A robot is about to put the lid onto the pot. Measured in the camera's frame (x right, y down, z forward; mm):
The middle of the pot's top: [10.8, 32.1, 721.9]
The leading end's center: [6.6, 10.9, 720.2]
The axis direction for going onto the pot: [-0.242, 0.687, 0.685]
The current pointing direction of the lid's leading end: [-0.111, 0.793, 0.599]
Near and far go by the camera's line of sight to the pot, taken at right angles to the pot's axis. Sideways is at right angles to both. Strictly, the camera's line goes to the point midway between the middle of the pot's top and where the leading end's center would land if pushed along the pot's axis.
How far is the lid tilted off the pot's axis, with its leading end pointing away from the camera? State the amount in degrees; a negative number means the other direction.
-6

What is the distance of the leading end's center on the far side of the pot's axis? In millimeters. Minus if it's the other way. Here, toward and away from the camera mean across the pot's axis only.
11.2

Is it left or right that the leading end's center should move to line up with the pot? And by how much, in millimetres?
Right, 11.3 mm

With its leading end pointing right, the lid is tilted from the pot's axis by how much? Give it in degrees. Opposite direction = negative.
9
